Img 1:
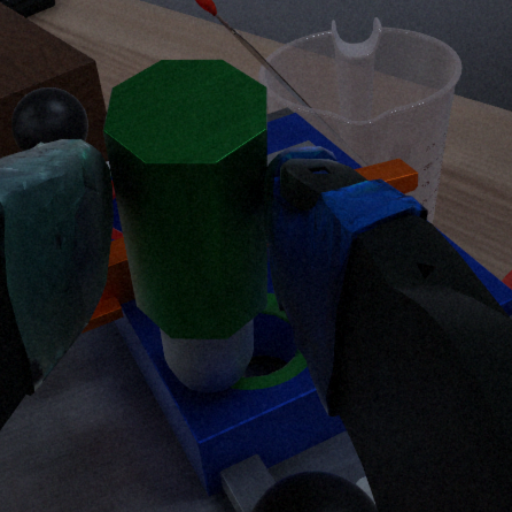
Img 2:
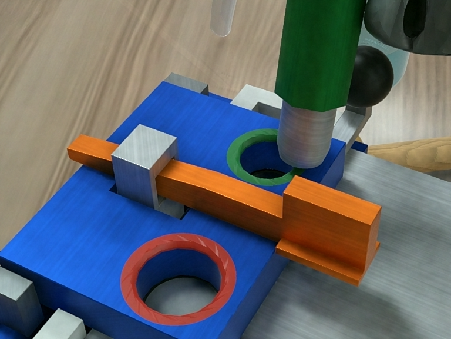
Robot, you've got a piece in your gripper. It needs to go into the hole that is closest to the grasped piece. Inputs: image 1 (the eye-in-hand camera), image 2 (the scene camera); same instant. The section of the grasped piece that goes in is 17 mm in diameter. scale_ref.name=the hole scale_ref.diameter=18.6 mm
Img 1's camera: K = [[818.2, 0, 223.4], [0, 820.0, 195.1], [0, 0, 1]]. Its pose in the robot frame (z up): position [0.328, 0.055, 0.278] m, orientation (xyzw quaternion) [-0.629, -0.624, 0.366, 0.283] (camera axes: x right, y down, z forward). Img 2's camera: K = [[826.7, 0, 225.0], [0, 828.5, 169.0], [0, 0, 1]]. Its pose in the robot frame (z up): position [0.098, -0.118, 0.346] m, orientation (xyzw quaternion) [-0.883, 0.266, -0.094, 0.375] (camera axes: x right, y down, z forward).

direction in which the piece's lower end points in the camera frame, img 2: [-0.08, 0.82, 0.57]
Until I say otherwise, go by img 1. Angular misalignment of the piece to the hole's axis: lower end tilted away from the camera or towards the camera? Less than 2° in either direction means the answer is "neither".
away
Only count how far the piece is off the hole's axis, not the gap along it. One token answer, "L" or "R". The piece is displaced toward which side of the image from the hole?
L
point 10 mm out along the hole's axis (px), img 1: (247, 301)
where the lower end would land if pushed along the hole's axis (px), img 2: (301, 160)
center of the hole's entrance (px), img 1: (252, 337)
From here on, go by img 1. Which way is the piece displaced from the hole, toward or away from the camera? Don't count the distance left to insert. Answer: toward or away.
toward
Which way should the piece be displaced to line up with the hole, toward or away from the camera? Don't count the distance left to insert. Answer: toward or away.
away
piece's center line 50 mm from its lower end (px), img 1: (193, 177)
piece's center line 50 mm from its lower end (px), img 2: (325, 12)
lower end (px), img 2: (301, 156)
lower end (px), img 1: (210, 360)
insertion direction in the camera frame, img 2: [0.03, 0.71, 0.70]
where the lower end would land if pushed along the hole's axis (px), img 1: (211, 367)
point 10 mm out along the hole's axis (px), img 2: (267, 133)
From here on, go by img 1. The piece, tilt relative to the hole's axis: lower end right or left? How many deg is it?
left, 3°
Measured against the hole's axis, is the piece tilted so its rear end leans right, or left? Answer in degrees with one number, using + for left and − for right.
-3
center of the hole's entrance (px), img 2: (267, 156)
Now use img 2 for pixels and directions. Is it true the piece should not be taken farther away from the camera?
No
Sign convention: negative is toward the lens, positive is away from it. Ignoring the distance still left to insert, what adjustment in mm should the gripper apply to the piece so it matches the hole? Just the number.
1.8
